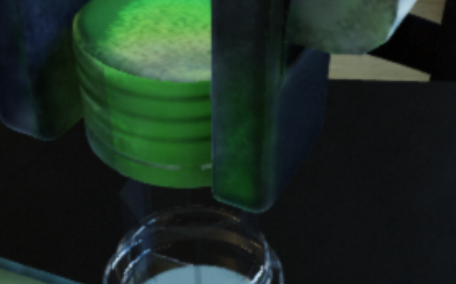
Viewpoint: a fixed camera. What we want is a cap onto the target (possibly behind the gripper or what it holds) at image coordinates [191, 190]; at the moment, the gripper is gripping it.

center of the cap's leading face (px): (186, 130)
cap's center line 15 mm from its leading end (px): (180, 39)
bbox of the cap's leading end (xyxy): [87, 79, 279, 189]
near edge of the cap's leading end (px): (189, 189)
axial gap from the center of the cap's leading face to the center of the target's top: 13.3 mm
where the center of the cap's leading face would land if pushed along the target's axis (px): (190, 198)
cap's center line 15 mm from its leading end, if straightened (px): (181, 39)

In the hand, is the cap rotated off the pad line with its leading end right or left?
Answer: right

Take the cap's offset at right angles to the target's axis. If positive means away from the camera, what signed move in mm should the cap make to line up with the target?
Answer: +2.0 mm

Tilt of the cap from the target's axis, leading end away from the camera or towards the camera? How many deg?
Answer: away, 0.1 degrees
